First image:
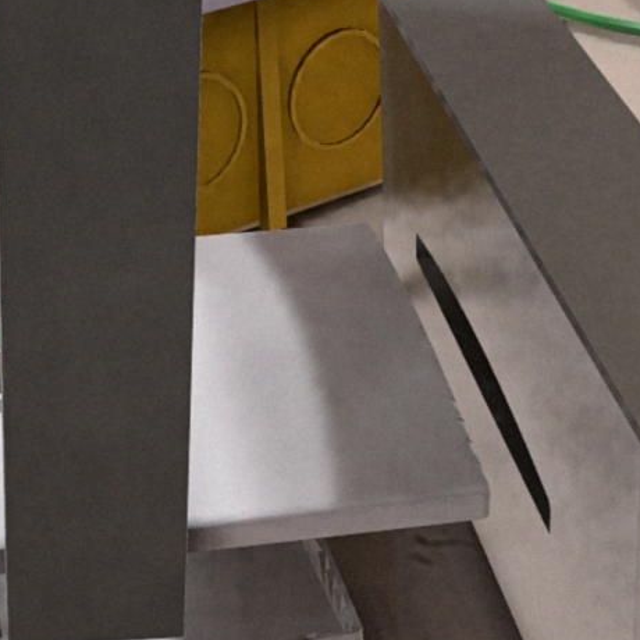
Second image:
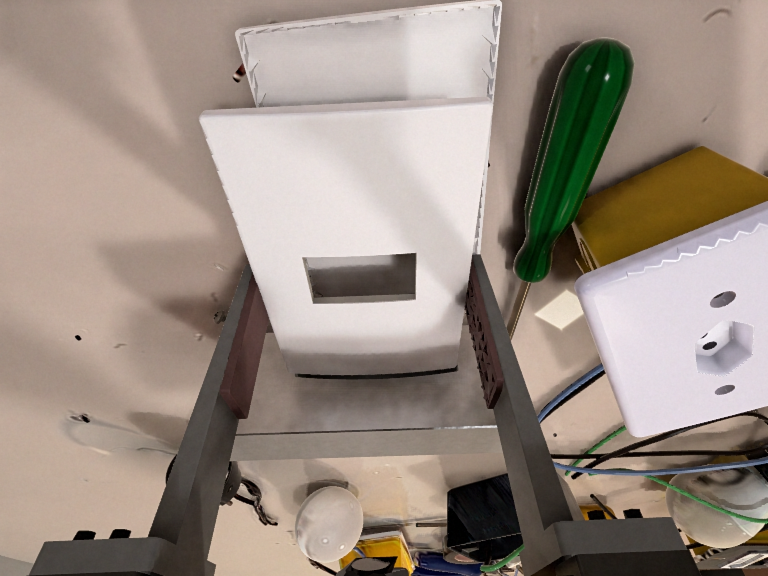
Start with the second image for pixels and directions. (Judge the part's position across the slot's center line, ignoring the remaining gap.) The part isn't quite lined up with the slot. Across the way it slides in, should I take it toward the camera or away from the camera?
away
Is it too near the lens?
Yes
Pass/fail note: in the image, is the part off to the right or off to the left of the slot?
Off to the left
